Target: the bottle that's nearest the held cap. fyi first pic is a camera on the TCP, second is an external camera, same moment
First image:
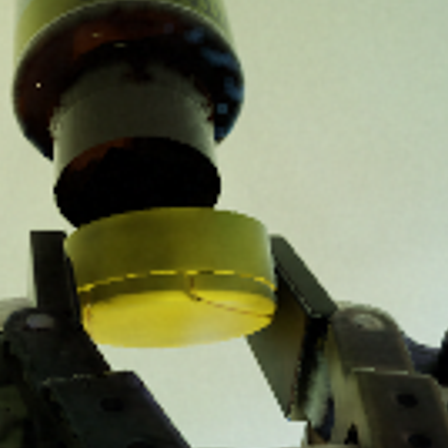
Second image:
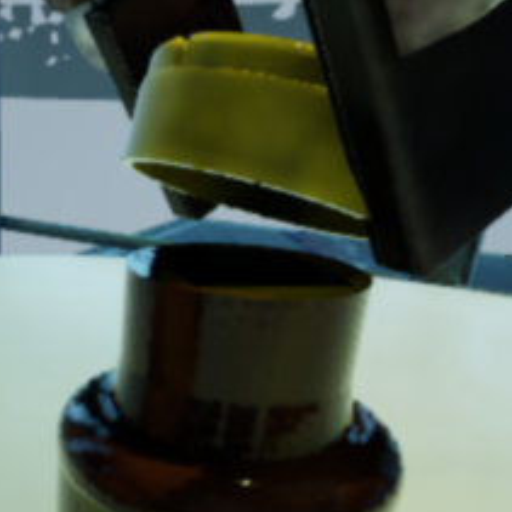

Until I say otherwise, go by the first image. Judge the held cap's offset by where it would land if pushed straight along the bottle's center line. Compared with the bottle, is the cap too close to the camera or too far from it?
Too far
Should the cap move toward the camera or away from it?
toward
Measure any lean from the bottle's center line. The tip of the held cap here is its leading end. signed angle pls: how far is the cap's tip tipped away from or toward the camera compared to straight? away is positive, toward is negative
-18°
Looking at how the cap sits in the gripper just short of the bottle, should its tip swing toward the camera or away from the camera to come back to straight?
Its tip should swing 18° away from the camera.
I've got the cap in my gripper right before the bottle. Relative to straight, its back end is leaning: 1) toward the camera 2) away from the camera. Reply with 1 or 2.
2
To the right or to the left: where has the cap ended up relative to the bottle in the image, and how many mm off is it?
To the right, 4.4 mm
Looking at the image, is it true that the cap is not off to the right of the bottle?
No
